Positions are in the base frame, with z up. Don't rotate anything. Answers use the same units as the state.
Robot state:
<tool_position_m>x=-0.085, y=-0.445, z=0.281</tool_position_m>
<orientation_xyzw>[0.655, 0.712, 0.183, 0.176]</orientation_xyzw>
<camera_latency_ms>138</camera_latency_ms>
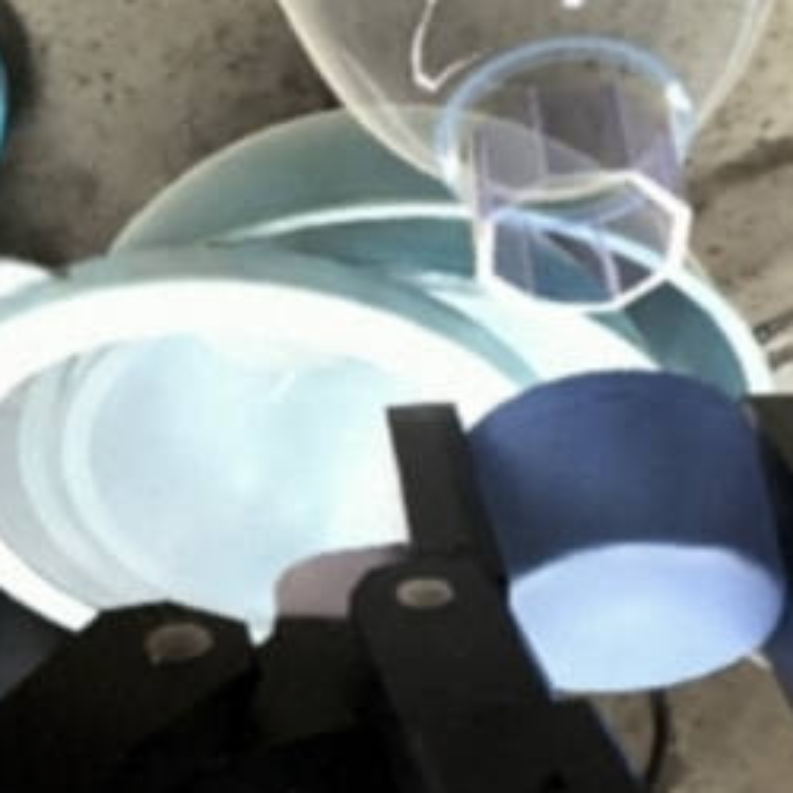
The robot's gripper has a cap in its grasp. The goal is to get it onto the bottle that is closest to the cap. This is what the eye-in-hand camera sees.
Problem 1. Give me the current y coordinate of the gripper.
-0.445

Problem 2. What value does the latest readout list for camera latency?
138 ms

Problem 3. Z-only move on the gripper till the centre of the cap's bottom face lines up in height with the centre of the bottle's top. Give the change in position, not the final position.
x=0.000, y=0.000, z=-0.030
